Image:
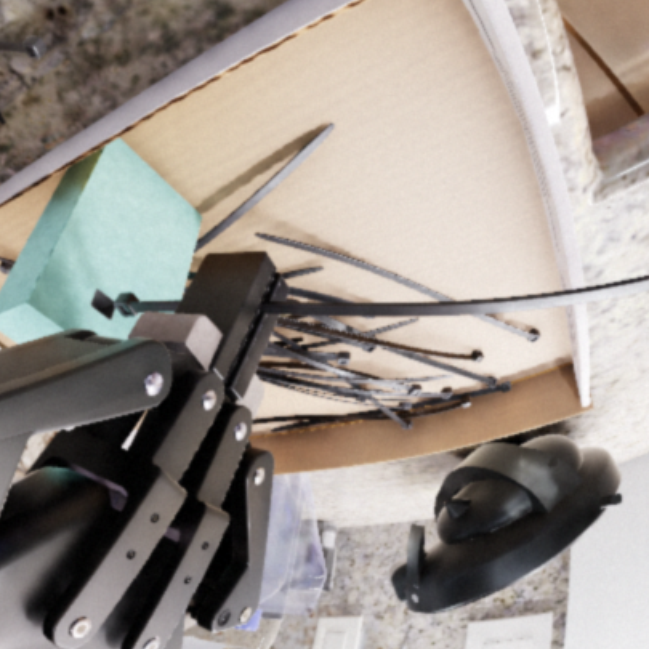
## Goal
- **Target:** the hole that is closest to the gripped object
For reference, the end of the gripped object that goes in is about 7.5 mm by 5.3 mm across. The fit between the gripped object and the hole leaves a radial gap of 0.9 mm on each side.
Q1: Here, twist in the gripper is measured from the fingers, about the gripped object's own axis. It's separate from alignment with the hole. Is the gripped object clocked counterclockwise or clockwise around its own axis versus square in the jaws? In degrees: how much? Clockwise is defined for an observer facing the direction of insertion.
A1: clockwise, 5°

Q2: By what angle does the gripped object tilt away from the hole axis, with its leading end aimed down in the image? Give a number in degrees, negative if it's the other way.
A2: -14

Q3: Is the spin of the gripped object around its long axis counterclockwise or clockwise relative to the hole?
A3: clockwise

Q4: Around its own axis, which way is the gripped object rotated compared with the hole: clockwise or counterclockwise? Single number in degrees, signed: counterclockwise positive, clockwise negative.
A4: -9

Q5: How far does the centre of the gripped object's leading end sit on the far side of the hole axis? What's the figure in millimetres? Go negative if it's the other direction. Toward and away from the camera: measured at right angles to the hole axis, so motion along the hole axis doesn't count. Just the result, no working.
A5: 0

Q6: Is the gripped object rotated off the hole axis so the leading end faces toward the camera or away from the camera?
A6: away

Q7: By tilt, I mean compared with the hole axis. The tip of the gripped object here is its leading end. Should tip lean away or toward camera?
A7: toward

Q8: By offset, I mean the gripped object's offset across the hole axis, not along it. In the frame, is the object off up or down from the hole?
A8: down

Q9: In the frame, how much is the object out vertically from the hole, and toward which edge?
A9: 2 mm, toward the bottom edge

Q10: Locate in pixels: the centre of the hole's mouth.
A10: (103, 304)

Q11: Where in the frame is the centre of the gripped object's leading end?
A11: (120, 305)

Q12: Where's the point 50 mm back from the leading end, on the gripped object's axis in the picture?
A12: (244, 304)

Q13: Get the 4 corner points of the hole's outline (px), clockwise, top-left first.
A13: (97, 289), (116, 303), (110, 319), (91, 305)

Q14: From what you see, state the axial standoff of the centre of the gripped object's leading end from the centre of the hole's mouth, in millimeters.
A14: 8 mm

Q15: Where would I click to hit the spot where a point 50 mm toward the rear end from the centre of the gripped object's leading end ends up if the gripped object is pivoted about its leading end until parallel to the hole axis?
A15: (237, 261)

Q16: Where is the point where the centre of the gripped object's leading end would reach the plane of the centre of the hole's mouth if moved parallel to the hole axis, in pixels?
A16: (105, 310)
